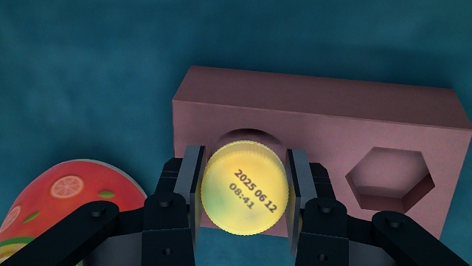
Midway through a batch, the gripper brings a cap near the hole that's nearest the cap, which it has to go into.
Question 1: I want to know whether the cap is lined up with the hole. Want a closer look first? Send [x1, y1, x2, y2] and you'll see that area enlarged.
[190, 30, 400, 240]
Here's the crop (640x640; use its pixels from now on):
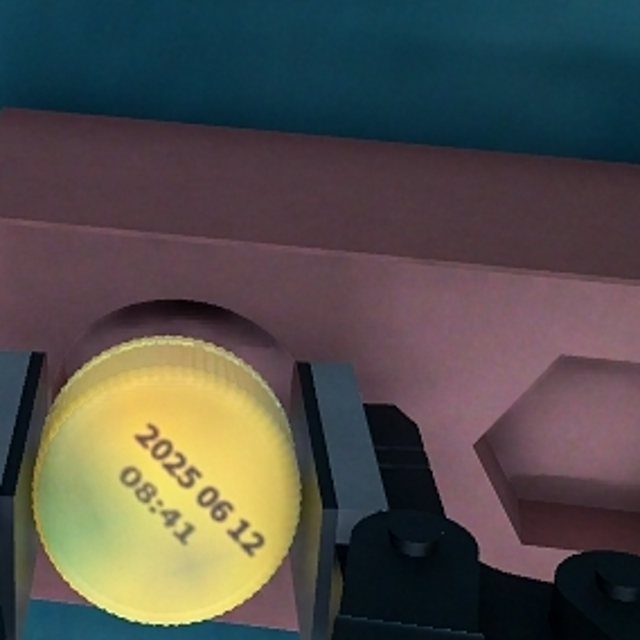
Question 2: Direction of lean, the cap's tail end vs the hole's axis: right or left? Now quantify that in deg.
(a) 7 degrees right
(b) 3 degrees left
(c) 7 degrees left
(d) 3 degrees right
d
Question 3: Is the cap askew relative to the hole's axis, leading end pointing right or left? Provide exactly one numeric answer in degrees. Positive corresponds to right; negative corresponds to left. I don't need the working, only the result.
-3
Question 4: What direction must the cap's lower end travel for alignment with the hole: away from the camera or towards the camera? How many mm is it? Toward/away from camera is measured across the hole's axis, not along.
4 mm away
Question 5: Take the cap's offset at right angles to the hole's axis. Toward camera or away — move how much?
4 mm away from the camera.
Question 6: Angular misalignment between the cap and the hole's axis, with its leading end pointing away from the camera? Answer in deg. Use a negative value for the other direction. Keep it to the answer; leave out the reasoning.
21
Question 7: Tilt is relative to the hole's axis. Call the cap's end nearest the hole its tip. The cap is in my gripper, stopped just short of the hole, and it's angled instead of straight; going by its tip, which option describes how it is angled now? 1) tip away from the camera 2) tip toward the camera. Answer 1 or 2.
1
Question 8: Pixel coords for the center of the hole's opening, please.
(181, 413)
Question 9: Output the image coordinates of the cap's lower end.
(166, 459)
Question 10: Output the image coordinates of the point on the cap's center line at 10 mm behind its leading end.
(166, 483)
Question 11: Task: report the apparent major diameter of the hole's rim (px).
264
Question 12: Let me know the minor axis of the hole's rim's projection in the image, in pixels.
216
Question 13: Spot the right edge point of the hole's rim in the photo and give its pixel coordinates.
(310, 442)
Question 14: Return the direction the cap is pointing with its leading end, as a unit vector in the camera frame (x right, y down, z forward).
[0.02, -0.18, 0.98]
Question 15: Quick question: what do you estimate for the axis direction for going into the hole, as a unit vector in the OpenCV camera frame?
[0.14, -0.50, 0.85]
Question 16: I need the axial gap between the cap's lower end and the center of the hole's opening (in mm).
16
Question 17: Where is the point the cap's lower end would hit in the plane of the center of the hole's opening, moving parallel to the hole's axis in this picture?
(182, 386)
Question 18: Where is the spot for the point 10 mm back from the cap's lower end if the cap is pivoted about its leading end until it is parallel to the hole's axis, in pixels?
(155, 510)
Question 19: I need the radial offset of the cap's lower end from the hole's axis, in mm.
4
